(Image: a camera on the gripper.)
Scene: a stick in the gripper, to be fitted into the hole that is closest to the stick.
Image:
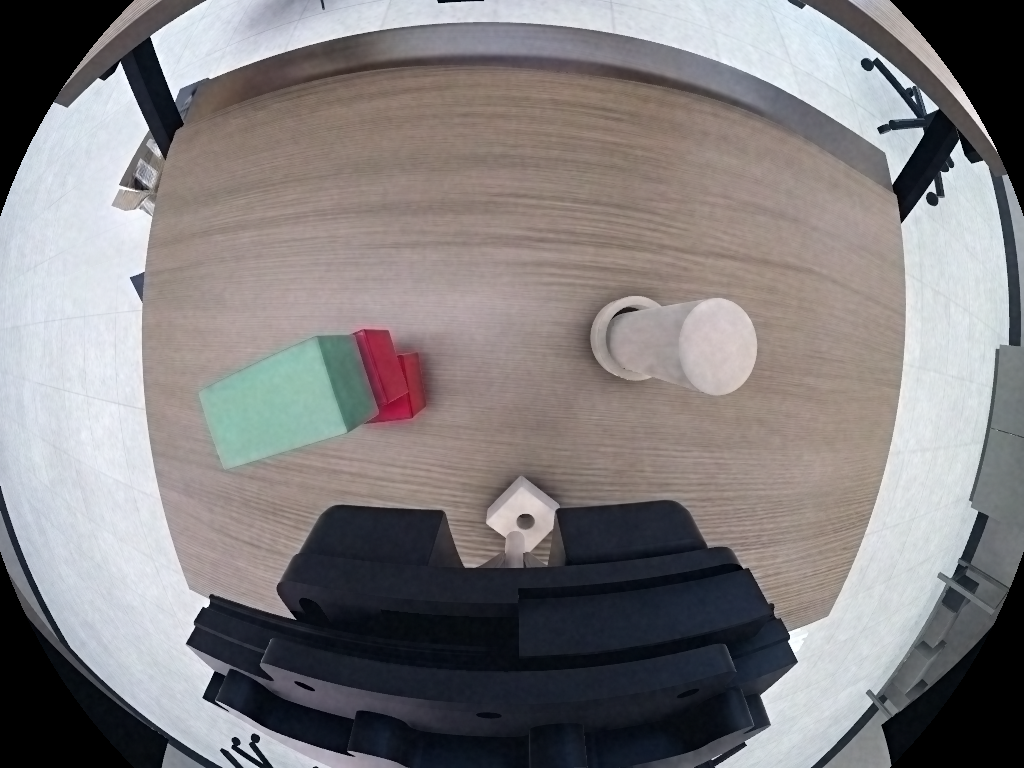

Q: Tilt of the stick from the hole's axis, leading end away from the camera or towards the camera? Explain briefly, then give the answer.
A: If it were straight, the stick would be seen about 31° from end-on
It's seen about 25° from end-on
Its tail end leans 31 - 25 = 6° towards the camera, so its leading end points away from the camera
Answer: Away

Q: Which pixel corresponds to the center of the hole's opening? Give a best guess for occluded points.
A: [525, 522]

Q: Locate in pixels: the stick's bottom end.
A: [515, 538]

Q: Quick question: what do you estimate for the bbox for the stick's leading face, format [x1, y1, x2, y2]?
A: [506, 530, 524, 546]

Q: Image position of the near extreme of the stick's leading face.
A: [514, 530]

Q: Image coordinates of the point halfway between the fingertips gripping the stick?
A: [514, 560]

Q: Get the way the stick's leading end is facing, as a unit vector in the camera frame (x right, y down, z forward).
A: [0.02, -0.02, 1.00]

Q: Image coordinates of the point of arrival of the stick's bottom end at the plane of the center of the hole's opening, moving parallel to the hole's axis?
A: [515, 522]

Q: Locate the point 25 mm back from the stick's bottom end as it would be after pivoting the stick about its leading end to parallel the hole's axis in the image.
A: [515, 568]

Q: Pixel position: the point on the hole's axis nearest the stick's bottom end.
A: [526, 538]
